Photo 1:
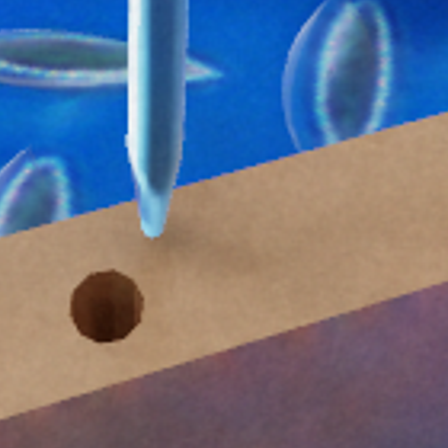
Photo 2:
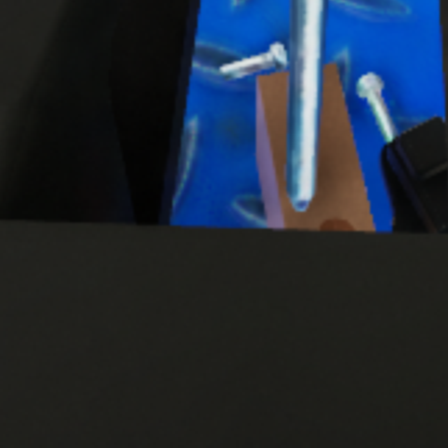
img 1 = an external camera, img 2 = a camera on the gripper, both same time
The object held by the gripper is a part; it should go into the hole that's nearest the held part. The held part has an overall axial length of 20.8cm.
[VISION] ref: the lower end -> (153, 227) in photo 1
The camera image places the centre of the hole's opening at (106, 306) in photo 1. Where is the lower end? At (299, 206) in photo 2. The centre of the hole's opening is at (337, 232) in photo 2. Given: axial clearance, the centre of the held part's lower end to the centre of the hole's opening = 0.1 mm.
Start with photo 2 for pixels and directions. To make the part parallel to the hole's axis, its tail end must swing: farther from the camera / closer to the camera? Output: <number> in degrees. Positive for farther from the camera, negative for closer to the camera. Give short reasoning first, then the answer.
Lower end at (299, 206)
50 mm back along its center line: (308, 84)
If it were straight, that would be at (310, 84)
The difference has a component of 0.3 px closer to the camera
At about 5.63 px/mm, that's 0.3 / 5.63 = 0.1 mm
Its tail end leans asin(0.1 / 50) = 0° that way
Answer: 0
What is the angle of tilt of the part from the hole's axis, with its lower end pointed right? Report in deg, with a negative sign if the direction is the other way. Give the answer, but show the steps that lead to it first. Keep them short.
Lower end at (299, 206)
50 mm back along its center line: (308, 84)
If it were straight, that would be at (310, 84)
The difference has a component of 1.7 px left
At about 6.03 px/mm, that's 1.7 / 6.03 = 0.3 mm
Its tail end leans asin(0.3 / 50) = 0° that way
Answer: 0
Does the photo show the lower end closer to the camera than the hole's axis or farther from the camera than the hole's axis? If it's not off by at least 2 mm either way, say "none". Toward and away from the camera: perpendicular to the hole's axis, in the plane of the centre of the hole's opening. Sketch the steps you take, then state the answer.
Photo 2: lower end at (299, 206), hole at (337, 232)
Photo 1: lower end at (153, 227), hole at (106, 306)
Let g be the gap along the axis, d the offset away from photo 2's camera, and s the offset to the right in photo 2
s ≈ -8.0 mm
In photo 2 it looks 3.4 mm out along the axis: 0.36 g + 0.93 d + 0.04 s = 3.4
In photo 1 it looks 6.0 mm out along the axis: 0.68 g + 0.02 d - 0.74 s = 6.0
Solving: g = 0.0 mm, d = 4.0 mm
Answer: farther
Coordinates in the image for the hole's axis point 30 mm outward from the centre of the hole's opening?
(347, 166)
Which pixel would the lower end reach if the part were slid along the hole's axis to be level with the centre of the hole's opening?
(299, 207)
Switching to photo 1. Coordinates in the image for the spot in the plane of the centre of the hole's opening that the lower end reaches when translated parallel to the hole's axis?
(153, 228)
